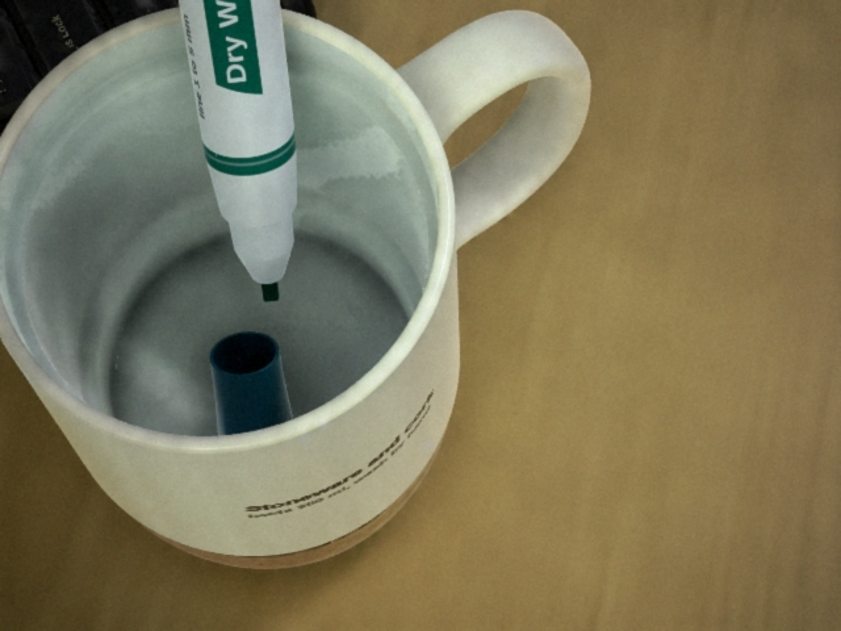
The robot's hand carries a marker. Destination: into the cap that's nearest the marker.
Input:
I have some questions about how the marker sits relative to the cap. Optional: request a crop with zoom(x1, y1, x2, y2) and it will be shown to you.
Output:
zoom(110, 110, 380, 380)
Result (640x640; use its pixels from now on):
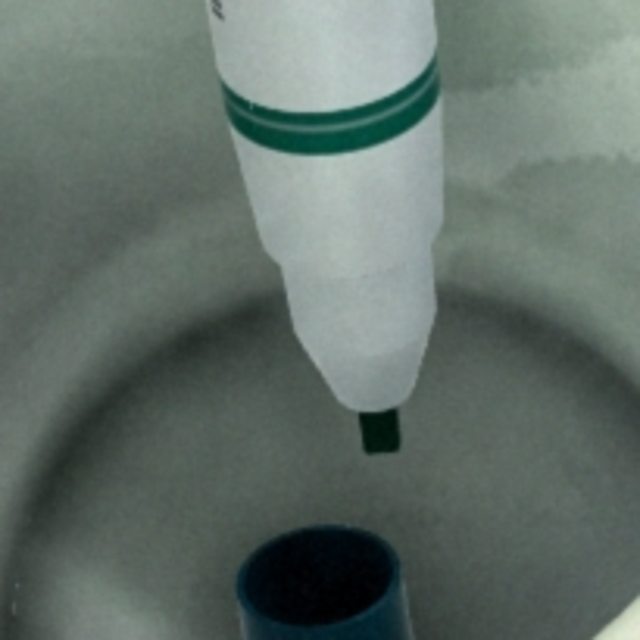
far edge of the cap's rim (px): [311, 530]
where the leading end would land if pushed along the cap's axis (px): [400, 564]
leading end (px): [384, 453]
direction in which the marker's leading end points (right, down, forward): [0.07, 0.78, 0.62]
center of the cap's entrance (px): [318, 577]
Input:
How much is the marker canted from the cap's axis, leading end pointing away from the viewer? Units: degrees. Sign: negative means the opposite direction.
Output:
0
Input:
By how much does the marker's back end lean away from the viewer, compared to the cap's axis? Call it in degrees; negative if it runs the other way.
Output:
0
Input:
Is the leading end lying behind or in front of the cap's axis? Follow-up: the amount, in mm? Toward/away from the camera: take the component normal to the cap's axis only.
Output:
behind, 0.1 mm
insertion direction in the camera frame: [0.07, 0.78, 0.63]
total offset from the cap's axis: 7.2 mm
